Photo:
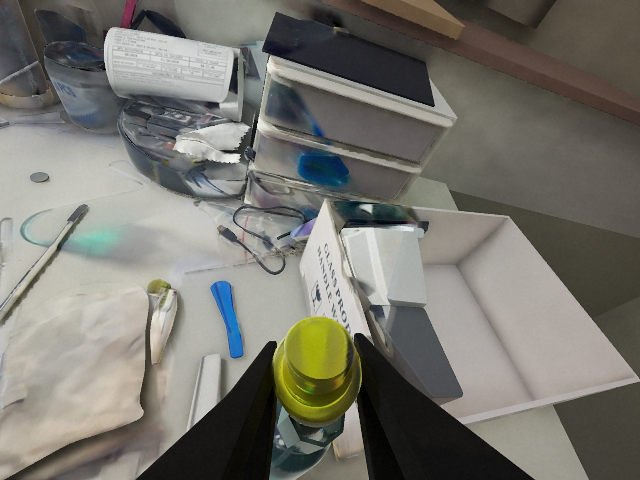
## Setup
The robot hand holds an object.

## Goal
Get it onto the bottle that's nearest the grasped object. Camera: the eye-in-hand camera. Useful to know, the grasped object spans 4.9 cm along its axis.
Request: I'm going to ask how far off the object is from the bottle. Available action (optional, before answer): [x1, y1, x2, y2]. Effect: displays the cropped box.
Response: [190, 230, 440, 480]
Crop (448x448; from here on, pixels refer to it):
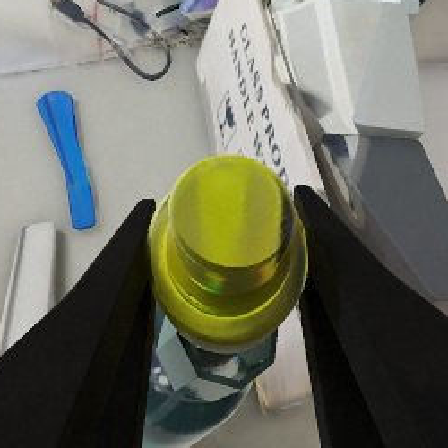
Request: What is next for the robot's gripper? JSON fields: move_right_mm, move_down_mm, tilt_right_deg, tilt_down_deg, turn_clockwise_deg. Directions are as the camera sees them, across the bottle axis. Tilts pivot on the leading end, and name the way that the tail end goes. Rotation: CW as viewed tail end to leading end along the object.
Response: {"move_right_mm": 4.7, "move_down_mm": 7.3, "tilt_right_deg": 15, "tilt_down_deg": -7, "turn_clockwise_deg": 0}
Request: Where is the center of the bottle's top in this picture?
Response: (230, 324)
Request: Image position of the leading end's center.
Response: (224, 272)
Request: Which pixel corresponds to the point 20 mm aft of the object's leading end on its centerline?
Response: (226, 253)
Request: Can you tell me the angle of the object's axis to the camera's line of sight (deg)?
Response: 9
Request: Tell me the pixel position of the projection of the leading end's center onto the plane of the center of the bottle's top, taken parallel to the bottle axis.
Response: (210, 285)
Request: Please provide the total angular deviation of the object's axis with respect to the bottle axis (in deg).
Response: 17
